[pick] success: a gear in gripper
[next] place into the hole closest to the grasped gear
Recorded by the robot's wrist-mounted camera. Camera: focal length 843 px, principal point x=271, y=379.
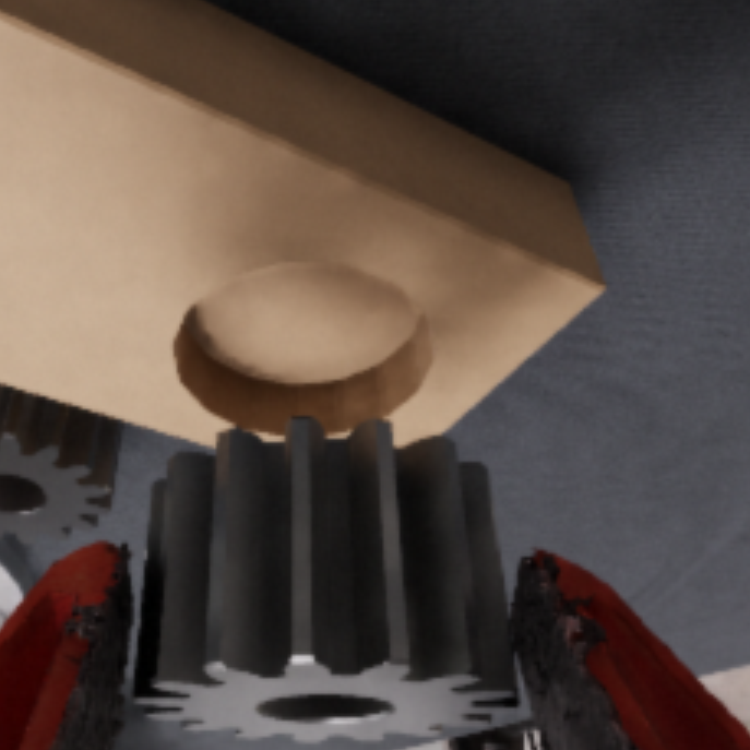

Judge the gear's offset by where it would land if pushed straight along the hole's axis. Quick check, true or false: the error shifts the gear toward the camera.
True

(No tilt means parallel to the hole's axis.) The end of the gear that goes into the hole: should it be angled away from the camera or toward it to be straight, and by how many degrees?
Away from the camera, 8°

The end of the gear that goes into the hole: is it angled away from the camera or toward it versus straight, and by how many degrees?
Toward the camera, 8°

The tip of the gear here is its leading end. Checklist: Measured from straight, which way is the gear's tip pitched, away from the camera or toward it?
The tip is pitched 8° toward the camera.

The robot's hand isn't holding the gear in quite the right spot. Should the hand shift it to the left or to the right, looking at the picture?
It should shift it to the left.
